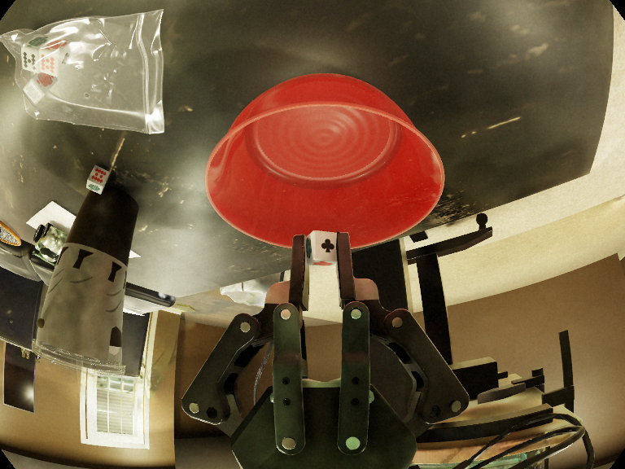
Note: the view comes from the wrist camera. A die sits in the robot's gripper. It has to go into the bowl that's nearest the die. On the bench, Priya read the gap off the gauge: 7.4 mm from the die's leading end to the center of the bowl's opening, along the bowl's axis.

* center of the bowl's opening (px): (324, 203)
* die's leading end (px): (321, 235)
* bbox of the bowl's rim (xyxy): [207, 106, 441, 250]
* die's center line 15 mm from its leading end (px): (322, 262)
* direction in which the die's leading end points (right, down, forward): [0.00, -0.96, 0.28]
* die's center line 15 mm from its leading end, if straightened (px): (322, 260)
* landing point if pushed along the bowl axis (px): (321, 223)

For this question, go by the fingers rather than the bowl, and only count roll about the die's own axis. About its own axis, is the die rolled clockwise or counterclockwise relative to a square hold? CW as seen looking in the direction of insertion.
clockwise

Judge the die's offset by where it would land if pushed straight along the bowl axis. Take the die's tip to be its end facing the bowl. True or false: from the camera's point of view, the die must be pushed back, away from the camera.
False

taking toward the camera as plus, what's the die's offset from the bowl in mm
-20 mm

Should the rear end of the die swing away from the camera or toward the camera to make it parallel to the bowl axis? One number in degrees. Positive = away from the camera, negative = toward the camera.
-10

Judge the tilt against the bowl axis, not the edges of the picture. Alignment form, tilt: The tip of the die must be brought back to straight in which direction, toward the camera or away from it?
The tip must be brought back 10° away from the camera.

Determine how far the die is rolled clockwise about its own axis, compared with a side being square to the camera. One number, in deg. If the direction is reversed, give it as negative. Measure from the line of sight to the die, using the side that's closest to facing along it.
21

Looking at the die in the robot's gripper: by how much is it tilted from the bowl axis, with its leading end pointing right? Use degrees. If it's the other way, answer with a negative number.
0
